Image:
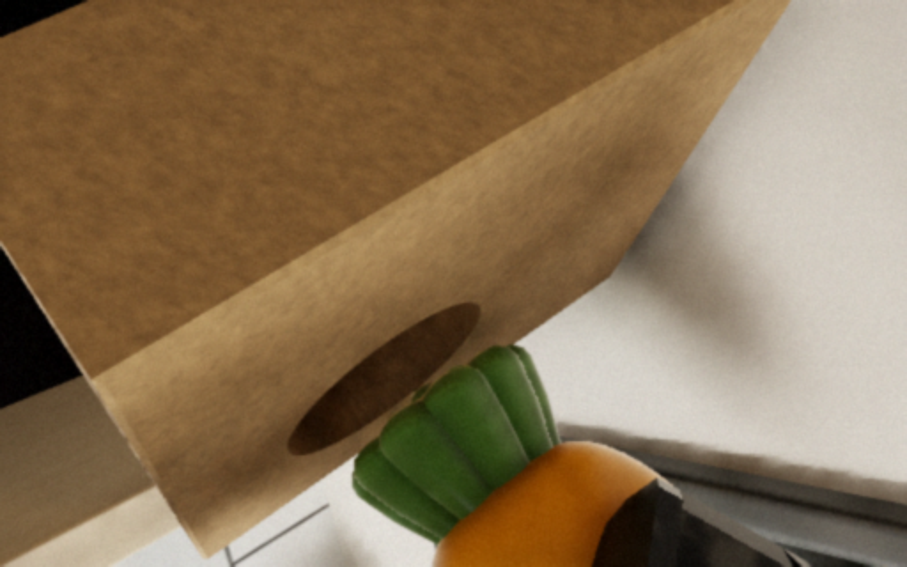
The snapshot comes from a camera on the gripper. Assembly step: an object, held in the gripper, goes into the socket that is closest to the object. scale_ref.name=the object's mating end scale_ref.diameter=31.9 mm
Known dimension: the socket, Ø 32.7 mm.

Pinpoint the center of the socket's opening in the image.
(387, 380)

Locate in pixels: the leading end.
(418, 392)

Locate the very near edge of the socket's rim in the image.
(367, 356)

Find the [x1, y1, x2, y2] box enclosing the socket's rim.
[287, 302, 480, 455]

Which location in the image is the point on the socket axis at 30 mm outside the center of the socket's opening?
(524, 560)

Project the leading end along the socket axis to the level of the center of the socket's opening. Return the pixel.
(407, 377)

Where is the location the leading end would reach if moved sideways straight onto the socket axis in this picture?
(399, 395)

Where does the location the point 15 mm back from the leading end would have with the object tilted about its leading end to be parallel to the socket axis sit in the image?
(482, 475)

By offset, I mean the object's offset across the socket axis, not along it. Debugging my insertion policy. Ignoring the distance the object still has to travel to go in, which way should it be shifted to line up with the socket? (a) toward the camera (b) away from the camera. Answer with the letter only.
a
